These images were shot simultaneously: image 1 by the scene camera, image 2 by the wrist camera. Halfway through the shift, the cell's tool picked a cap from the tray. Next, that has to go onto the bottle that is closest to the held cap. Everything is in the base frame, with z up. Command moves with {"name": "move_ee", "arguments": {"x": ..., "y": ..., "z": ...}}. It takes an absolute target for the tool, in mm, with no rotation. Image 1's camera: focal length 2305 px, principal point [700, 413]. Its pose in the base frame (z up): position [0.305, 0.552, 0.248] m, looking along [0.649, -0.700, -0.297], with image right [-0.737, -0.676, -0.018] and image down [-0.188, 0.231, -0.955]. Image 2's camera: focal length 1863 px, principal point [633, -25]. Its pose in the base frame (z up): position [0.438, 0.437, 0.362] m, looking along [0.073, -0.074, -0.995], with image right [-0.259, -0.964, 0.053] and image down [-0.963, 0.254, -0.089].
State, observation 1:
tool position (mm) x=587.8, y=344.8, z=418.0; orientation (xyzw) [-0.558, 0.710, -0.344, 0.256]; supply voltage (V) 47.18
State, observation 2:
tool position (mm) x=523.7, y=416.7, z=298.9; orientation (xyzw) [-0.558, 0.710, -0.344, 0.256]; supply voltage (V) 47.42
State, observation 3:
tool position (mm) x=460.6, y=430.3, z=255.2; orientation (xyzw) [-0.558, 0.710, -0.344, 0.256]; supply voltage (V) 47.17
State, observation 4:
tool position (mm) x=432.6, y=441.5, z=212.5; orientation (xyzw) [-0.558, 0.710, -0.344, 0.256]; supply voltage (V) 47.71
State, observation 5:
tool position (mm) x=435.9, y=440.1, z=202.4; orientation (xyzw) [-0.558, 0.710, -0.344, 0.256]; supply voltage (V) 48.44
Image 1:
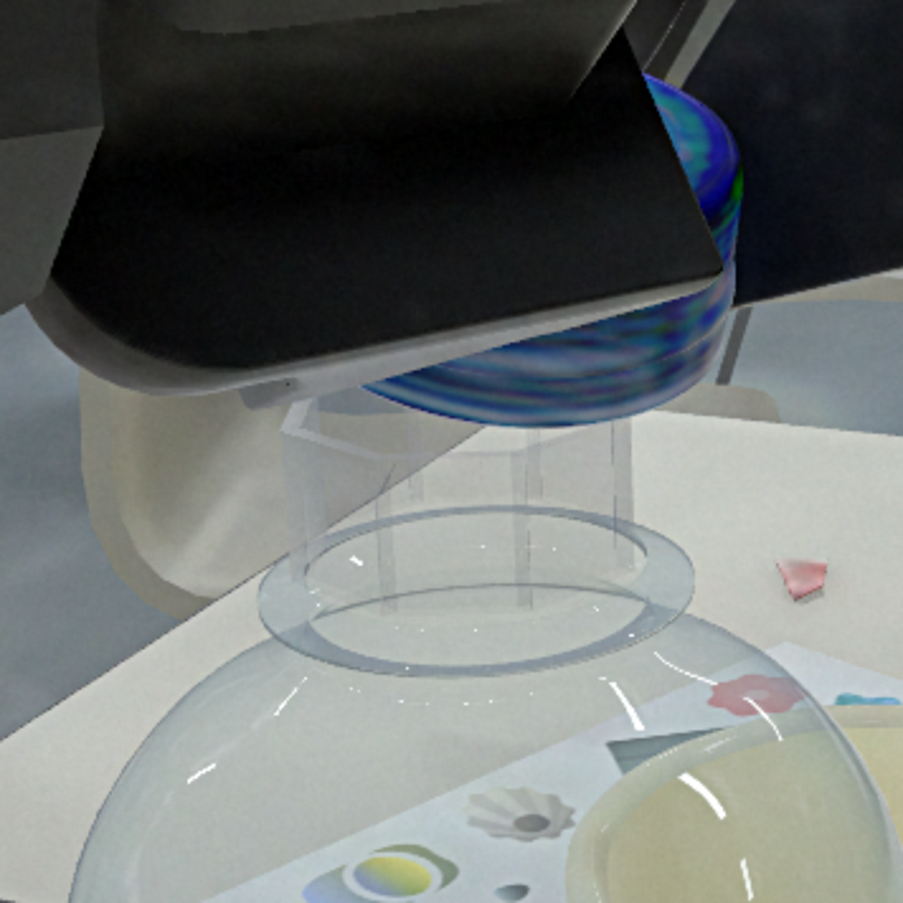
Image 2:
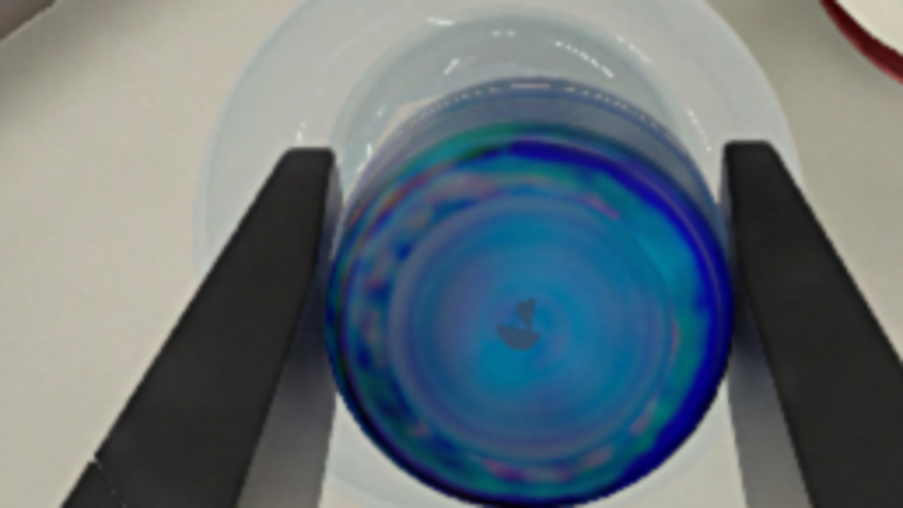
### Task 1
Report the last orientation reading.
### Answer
[-0.558, 0.710, -0.344, 0.256]
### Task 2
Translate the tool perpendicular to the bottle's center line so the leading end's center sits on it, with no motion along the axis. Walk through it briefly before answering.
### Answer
Now at x=435.9, y=440.1, z=202.4
Move by x=2.8, y=2.9, z=0.0
x: 435.9 + 2.8 = 438.7
y: 440.1 + 2.9 = 443.0
z: 202.4 + 0.0 = 202.4
Answer: {"name": "move_ee", "arguments": {"x": 438.7, "y": 443.0, "z": 202.4}}
